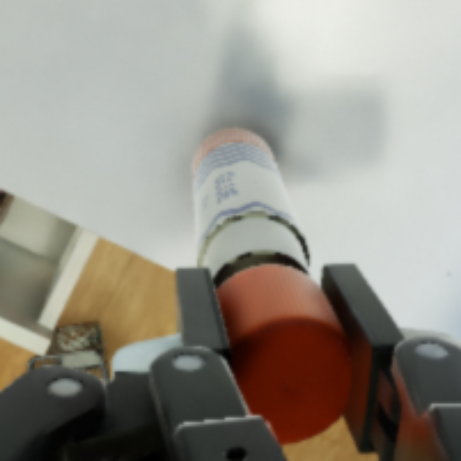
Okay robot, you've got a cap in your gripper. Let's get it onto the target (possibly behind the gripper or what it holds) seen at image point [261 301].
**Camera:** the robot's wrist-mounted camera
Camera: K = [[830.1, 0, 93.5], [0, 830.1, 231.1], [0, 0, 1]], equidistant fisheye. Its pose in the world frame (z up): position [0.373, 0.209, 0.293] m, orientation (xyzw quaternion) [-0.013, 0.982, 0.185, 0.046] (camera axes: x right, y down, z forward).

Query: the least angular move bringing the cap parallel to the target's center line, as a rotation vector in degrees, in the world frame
[-1, 4, 0]
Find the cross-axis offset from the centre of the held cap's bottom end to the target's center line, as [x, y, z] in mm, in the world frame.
[0.4, -1.5, 0.0]
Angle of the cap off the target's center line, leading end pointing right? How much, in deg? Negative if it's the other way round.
-4
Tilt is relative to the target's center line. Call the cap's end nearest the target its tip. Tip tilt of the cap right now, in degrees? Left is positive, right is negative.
+4°
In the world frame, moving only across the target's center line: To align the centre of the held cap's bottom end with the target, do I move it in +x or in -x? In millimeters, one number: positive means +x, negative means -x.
0.4
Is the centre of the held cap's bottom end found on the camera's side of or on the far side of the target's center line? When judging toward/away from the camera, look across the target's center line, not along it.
Far side
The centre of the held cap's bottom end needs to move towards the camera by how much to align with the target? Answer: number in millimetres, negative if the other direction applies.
1.5
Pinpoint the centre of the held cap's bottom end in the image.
(266, 325)
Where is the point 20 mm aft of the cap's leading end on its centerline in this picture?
(284, 374)
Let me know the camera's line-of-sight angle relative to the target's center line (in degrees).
27°
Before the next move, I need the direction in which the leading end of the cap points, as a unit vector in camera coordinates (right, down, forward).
[0.02, -0.34, 0.94]
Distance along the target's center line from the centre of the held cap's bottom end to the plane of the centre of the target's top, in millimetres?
8.2 mm
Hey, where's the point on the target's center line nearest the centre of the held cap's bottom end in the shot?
(264, 319)
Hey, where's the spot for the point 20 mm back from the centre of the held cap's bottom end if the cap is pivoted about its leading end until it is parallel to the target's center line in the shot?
(276, 376)
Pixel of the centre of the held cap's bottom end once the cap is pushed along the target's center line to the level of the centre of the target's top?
(262, 307)
